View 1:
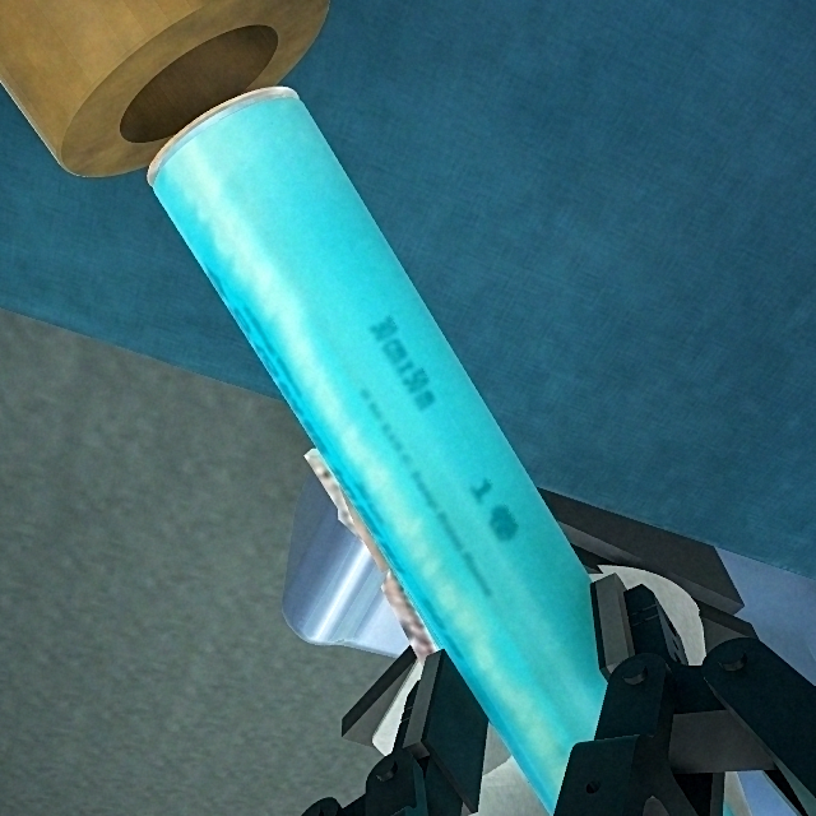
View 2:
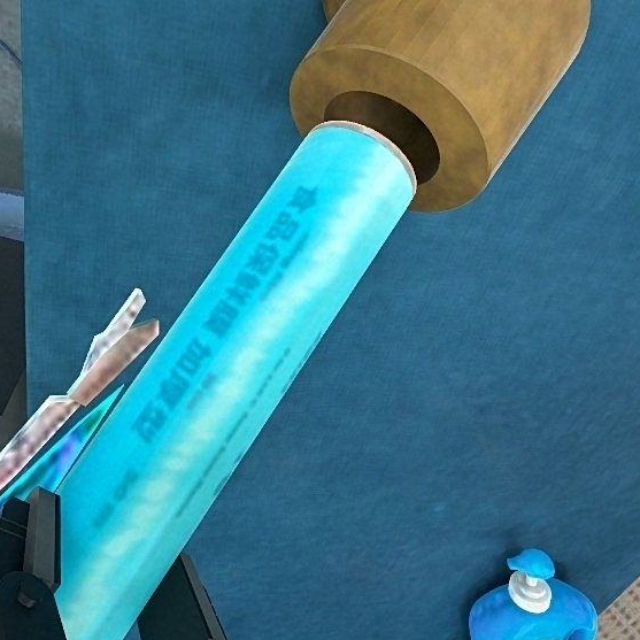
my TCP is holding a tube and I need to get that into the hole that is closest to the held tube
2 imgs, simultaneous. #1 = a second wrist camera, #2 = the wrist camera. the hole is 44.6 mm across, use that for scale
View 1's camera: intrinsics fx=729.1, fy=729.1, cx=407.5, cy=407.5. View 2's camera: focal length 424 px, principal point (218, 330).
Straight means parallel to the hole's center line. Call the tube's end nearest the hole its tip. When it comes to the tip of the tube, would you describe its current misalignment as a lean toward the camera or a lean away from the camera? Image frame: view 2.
Away

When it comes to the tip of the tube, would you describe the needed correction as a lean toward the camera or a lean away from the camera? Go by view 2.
Toward

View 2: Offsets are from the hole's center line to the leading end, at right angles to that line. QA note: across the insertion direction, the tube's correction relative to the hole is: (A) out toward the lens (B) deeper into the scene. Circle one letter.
B

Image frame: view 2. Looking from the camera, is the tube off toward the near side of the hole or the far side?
Near side
